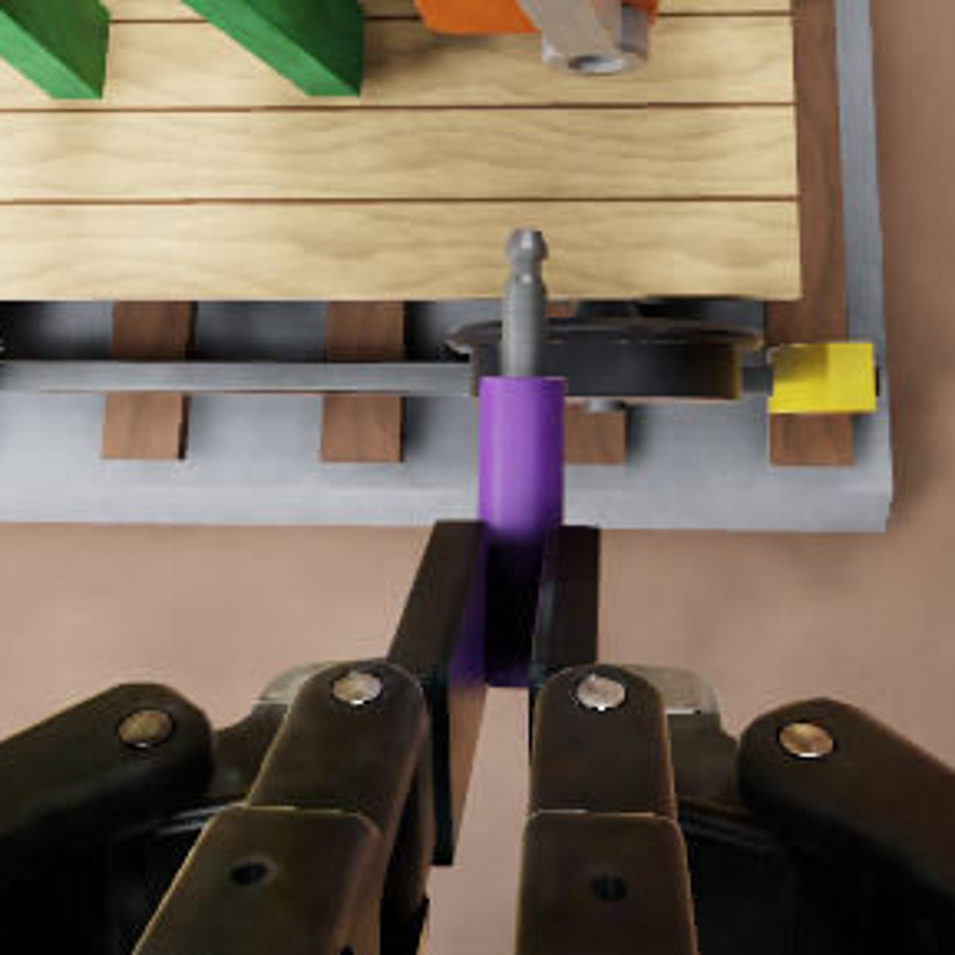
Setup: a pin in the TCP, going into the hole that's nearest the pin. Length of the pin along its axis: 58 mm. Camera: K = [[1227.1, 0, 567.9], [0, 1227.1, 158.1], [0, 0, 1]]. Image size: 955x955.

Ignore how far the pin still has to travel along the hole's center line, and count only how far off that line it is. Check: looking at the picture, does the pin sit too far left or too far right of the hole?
Too far left
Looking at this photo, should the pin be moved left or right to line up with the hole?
It should be moved right.
